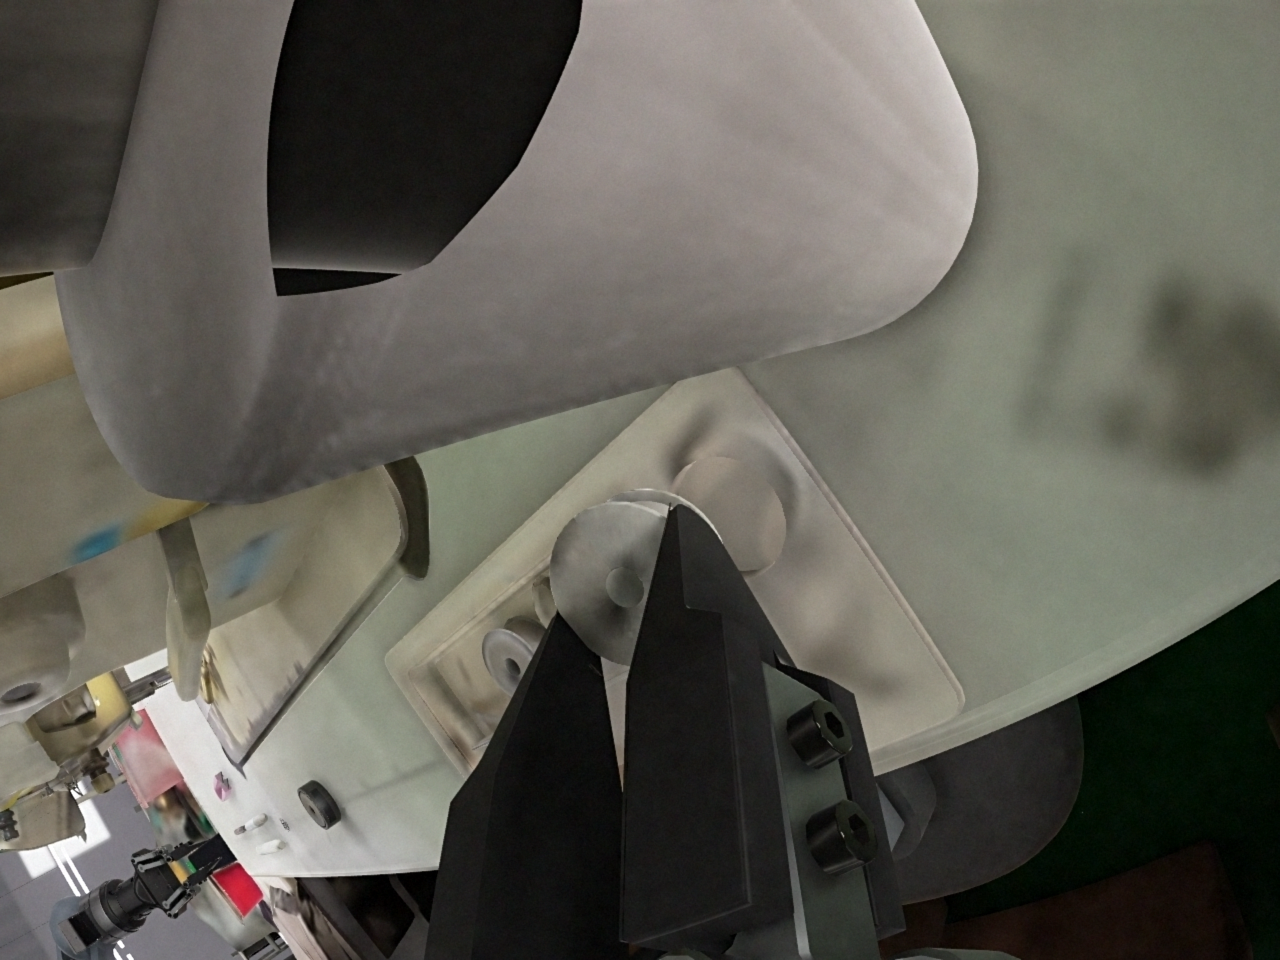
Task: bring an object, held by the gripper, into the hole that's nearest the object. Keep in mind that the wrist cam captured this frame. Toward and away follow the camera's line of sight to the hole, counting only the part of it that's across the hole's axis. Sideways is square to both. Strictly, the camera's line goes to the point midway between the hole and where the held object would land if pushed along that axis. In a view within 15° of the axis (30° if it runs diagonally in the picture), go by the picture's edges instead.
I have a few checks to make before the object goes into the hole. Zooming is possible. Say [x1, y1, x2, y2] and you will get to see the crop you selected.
[500, 220, 940, 660]
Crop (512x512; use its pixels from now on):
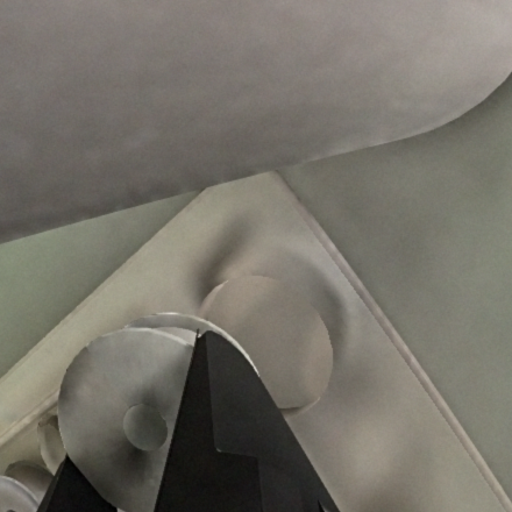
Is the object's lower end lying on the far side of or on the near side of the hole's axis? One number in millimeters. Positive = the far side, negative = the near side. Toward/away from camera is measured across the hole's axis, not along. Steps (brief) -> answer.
Leading end at (177, 403), hole at (260, 350)
Gap along the axis ≈ 34.5 mm
Pushed straight in, it lands at (277, 326)
Its miss has a component of 28.4 px to the near side
Scale that way ≈ 4.85 px/mm
Offset = 28.4 / 4.85 = 5.9 mm
So: -5.9
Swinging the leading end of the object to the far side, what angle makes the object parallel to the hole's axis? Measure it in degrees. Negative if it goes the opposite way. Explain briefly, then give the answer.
Leading end at (177, 403)
10 mm back along its center line: (146, 426)
If it were straight, that would be at (137, 433)
The difference has a component of 10.1 px to the near side
At about 5.79 px/mm, that's 10.1 / 5.79 = 1.7 mm
Its rear end leans asin(1.7 / 10) = 10° that way, so its leading end points to the far side
So: -10
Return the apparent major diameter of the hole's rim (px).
154 px
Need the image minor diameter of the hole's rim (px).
130 px
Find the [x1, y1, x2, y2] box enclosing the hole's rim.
[193, 275, 332, 420]
